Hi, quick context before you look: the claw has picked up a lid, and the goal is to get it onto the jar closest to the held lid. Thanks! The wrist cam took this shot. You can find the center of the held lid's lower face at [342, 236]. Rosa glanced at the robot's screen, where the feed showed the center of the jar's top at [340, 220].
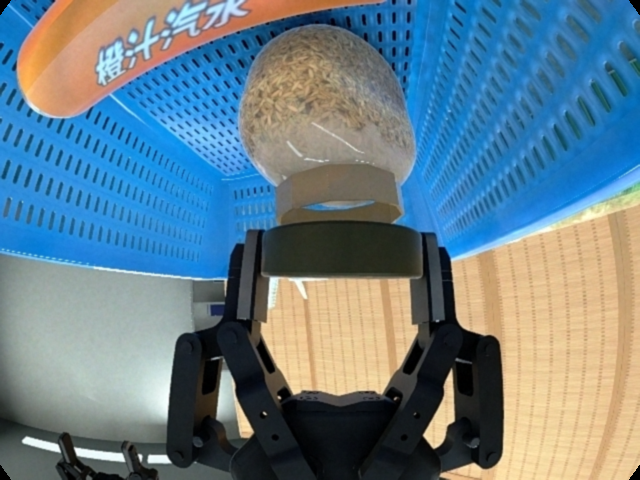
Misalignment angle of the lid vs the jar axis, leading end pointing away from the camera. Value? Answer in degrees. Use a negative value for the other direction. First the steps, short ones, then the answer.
If it were straight, the lid would be seen about 79° from end-on
It's seen about 81° from end-on
Its back end leans 81 - 79 = 2° further from the camera, so its leading end points nearer to the camera
Answer: -2

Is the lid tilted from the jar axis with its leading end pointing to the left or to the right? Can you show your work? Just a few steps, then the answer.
Leading end at [342, 236]
10 mm back along its center line: [342, 260]
If it were straight, that would be at [344, 260]
The difference has a component of 2.0 px to the left
At about 2.42 px/mm, that's 2.0 / 2.42 = 0.8 mm
Its back end leans asin(0.8 / 10) = 5° that way, so its leading end points to the right
Answer: Right

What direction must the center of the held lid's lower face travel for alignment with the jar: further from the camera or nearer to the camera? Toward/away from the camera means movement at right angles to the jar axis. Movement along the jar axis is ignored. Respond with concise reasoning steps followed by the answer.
Leading end at [342, 236], jar at [340, 220]
Gap along the axis ≈ 9.1 mm
Pushed straight on, it lands at [340, 215]
Its miss has a component of 5.1 px nearer to the camera
Scale that way ≈ 0.6 px/mm
Offset = 5.1 / 0.6 = 8.5 mm
Answer: Further
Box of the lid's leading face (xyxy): [262, 219, 421, 246]
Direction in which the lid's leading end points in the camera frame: [0.02, -0.99, 0.15]
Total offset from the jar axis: 8.5 mm
